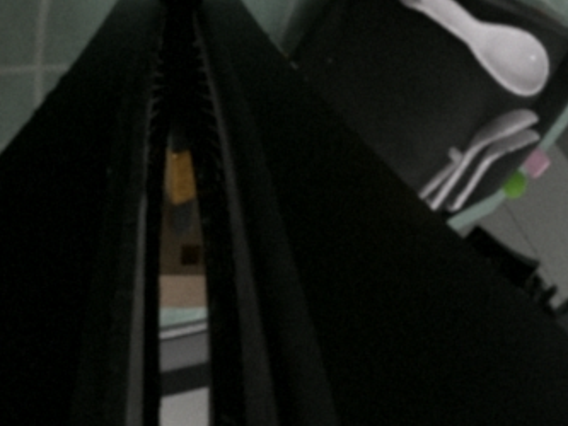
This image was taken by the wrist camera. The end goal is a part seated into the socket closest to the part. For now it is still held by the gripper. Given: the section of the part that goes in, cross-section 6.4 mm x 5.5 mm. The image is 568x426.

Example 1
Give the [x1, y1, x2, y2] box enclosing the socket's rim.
[179, 244, 201, 266]
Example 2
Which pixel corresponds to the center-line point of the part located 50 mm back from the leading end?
x=179, y=87
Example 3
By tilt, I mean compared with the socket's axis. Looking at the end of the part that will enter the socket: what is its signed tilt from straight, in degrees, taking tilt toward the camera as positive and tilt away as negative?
-2°
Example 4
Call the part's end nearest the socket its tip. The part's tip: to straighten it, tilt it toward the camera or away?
Toward, by 2°.
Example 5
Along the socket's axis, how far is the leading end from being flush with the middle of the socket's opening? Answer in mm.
18.5 mm
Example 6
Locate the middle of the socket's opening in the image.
x=190, y=255
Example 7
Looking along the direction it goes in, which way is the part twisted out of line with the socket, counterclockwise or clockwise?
It's twisted 22° counterclockwise out of line.
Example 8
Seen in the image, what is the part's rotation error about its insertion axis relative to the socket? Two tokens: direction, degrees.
anticlockwise 22
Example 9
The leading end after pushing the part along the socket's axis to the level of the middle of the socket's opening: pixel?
x=178, y=254
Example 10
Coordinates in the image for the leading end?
x=179, y=225
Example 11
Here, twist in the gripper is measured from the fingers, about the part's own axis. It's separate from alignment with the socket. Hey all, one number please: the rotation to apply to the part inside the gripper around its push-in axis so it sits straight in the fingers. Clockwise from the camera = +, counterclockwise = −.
21°
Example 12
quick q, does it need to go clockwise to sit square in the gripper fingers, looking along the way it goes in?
yes
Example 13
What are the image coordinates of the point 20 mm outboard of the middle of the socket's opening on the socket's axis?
x=193, y=223
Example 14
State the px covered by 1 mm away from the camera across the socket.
2.8
